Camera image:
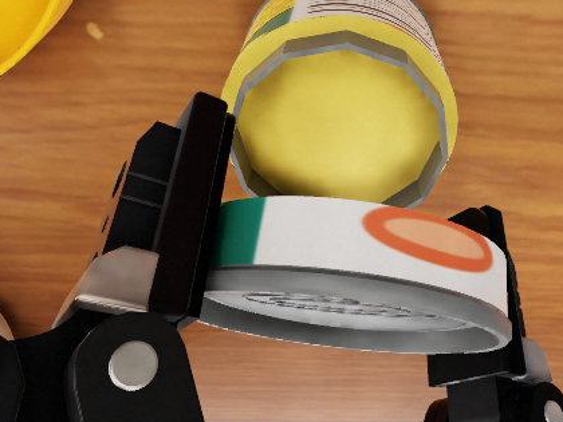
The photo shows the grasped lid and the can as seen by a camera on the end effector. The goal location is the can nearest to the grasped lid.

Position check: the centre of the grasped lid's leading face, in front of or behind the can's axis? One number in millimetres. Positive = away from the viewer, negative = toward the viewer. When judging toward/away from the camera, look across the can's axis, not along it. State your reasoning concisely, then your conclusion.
Leading end at [344, 256], can at [338, 149]
Gap along the axis ≈ 32.8 mm
Pushed straight on, it lands at [345, 165]
Its miss has a component of 15.2 px away from the viewer
Scale that way ≈ 3.29 px/mm
Offset = 15.2 / 3.29 = 4.6 mm
Answer: +4.6
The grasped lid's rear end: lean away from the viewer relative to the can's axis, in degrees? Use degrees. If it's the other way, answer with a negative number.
+30
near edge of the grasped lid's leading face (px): [336, 198]
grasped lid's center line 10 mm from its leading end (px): [338, 307]
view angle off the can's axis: 33 degrees
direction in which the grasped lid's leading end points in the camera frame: [0.10, -0.89, 0.44]
